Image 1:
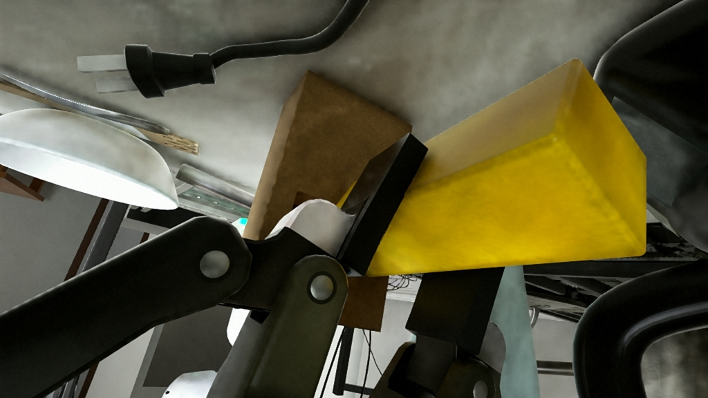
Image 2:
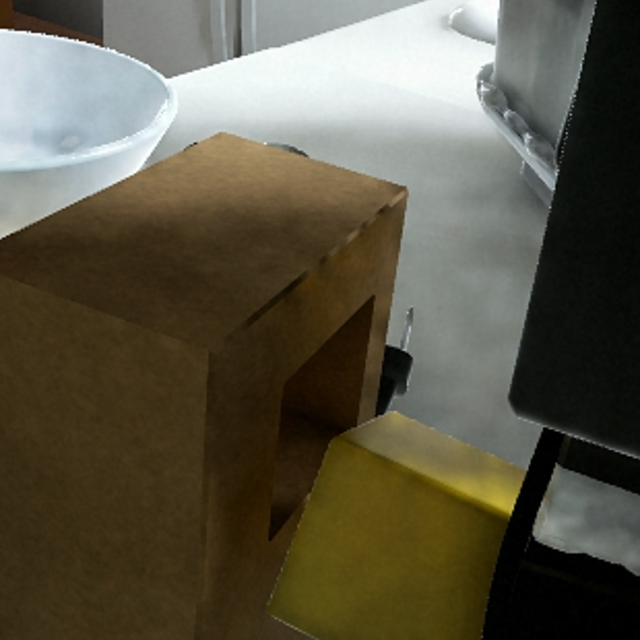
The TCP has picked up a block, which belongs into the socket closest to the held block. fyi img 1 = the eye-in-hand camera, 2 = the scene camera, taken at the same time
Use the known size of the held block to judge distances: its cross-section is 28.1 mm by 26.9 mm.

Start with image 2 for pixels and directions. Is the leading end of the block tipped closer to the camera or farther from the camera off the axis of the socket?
Closer
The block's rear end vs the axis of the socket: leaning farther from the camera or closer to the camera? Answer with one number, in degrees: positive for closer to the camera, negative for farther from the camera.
-2
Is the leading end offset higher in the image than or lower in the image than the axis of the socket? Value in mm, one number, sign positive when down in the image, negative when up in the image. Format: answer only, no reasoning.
12.2
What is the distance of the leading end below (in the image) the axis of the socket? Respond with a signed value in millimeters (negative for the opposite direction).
12.2
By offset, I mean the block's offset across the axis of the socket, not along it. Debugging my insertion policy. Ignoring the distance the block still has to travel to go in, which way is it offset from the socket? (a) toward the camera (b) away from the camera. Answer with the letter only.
a
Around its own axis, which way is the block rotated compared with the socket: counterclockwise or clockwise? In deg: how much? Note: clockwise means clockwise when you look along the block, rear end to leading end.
Clockwise, 25°
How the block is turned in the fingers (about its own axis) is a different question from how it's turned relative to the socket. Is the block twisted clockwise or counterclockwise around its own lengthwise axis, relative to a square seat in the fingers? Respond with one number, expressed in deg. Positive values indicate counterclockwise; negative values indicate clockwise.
-6
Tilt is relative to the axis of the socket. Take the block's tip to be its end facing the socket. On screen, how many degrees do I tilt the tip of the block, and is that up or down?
4°, down
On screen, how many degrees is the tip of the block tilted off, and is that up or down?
4°, up
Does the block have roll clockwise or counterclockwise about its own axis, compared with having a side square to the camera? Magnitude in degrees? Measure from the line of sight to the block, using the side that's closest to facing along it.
Counterclockwise, 20°
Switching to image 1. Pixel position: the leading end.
[360, 228]
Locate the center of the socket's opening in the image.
[324, 238]
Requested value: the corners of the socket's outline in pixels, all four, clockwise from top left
[297, 189], [364, 213], [350, 284], [276, 267]
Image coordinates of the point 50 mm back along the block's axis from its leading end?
[463, 195]
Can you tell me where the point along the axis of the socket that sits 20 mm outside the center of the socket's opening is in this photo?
[348, 233]
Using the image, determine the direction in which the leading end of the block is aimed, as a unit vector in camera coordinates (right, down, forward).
[-0.52, 0.25, 0.82]
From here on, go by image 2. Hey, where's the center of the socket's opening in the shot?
[324, 412]
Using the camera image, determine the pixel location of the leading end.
[331, 502]
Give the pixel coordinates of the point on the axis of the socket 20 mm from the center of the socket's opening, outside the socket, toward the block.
[439, 455]
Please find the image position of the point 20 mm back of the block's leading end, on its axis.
[451, 559]
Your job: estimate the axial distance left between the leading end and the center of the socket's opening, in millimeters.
7.7 mm
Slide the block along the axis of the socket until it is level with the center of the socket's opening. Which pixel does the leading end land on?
[286, 484]
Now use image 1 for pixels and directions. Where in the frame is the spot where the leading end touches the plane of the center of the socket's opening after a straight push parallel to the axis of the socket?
[351, 230]
